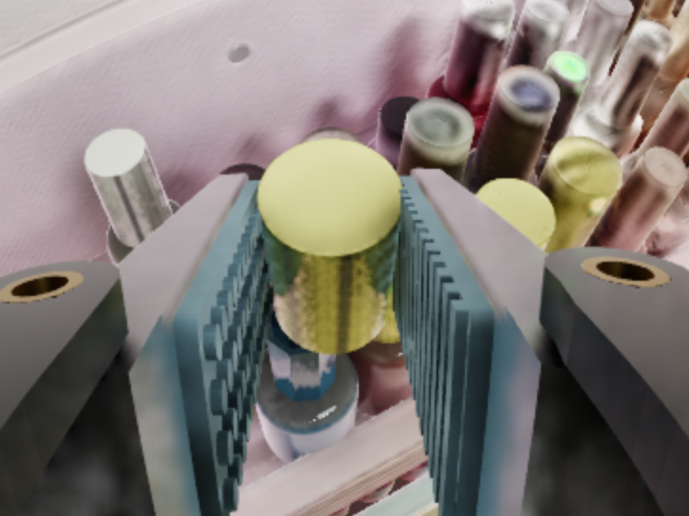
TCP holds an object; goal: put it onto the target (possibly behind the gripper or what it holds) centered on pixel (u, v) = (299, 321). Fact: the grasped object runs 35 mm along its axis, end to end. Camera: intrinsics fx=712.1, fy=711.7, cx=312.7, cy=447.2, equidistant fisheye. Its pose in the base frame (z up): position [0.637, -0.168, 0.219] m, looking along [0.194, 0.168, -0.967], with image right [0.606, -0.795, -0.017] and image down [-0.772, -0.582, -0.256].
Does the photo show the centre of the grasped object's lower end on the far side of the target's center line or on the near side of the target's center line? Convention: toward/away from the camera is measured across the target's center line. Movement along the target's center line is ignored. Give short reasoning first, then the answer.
Leading end at (331, 302), target at (299, 321)
Gap along the axis ≈ 22.2 mm
Pushed straight on, it lands at (331, 349)
Its miss has a component of 29.1 px to the near side
Scale that way ≈ 4.27 px/mm
Offset = 29.1 / 4.27 = 6.8 mm
=> Near side

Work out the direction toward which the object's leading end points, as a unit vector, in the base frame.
[0.02, 0.00, -1.00]

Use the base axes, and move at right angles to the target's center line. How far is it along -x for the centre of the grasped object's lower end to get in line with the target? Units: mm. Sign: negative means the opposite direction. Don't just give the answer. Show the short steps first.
Move right ≈ -6.5 mm, along [0.63, -0.78, 0.00]
Move to the far side ≈ 6.8 mm, along [0.78, 0.63, 0.00]
x: -6.5 × 0.63 + 6.8 × 0.78 = 1.2 mm
=> -1.2

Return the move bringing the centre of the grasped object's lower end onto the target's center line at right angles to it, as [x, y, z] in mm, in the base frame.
[1.2, 9.3, 0.0]

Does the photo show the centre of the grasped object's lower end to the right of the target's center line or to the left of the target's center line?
Right

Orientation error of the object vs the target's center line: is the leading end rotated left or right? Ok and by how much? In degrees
1 deg right
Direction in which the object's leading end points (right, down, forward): [0.03, 0.25, 0.97]
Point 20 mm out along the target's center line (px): (295, 276)
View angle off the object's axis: 26 deg
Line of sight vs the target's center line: 25 deg
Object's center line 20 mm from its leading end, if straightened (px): (332, 246)
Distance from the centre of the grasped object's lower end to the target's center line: 9.4 mm
